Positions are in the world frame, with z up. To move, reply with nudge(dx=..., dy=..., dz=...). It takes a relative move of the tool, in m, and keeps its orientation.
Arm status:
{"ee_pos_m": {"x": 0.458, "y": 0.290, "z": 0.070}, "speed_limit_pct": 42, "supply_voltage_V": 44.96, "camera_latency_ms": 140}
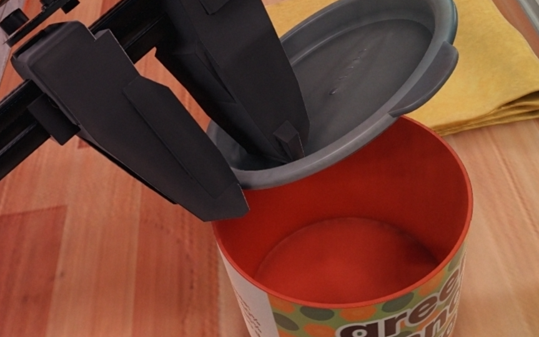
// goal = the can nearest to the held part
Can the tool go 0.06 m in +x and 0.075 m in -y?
nudge(dx=0.060, dy=-0.075, dz=0.000)

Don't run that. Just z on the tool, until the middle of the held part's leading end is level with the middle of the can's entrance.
nudge(dx=0.000, dy=0.000, dz=-0.021)
